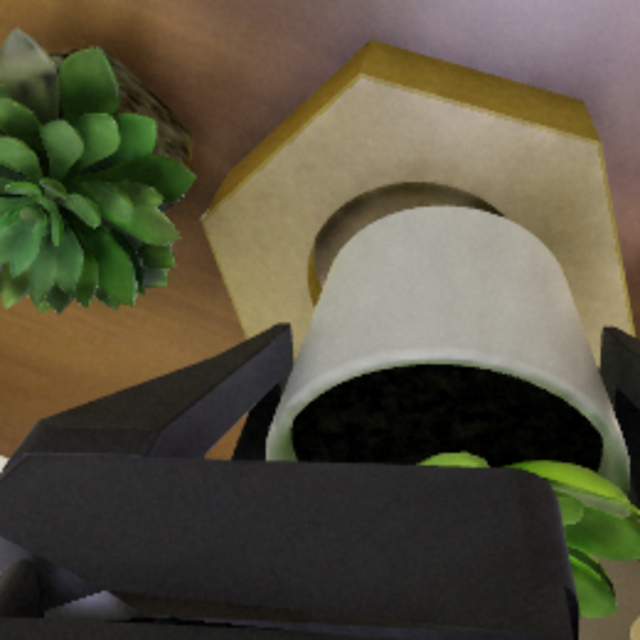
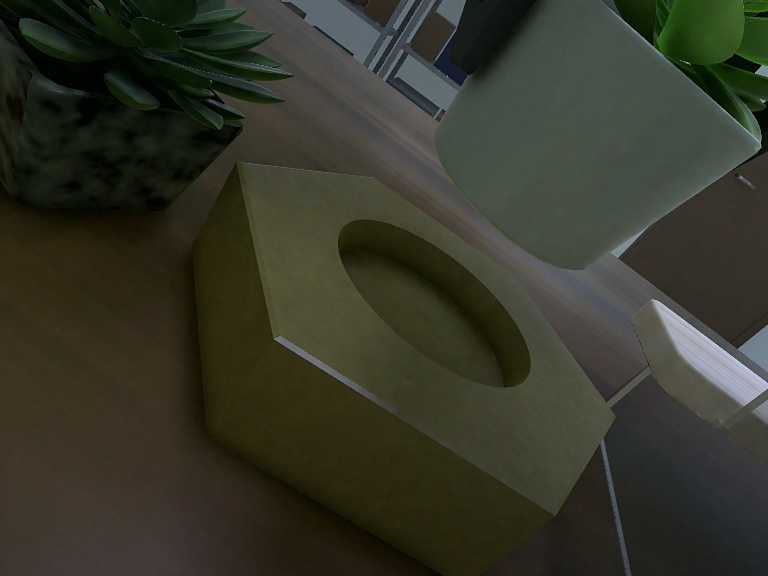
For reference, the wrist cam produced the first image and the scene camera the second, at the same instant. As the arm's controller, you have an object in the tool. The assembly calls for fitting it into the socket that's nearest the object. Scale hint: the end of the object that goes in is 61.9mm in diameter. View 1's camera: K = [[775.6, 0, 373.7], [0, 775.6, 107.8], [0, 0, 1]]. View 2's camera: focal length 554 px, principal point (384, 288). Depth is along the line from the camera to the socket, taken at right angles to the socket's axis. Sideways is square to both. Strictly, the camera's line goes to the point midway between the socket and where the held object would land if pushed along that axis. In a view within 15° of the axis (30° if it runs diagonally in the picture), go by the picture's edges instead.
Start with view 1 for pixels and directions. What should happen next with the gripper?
Swing the object's rear end 8° to the near side, pivoting on its leading end. Move the object 7.2 mm left and 17.6 mm to the far side. Then push it straight in.
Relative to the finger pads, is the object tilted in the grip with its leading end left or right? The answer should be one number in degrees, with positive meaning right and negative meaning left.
1
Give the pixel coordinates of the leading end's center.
(445, 297)
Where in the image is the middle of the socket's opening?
(419, 283)
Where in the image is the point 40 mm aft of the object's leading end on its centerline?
(444, 435)
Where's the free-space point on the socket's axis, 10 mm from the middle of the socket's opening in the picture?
(417, 303)
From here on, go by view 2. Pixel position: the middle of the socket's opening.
(438, 295)
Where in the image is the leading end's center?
(510, 197)
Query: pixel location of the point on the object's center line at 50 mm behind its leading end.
(649, 51)
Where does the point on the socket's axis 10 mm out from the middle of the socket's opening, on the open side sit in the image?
(459, 270)
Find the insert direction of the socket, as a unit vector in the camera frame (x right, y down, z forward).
[-0.55, 0.71, 0.44]
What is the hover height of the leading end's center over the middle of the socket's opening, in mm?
30.8 mm
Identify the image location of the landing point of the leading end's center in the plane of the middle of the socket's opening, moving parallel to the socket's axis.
(448, 273)
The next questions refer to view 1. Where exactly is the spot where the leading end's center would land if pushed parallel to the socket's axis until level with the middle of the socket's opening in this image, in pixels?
(446, 233)
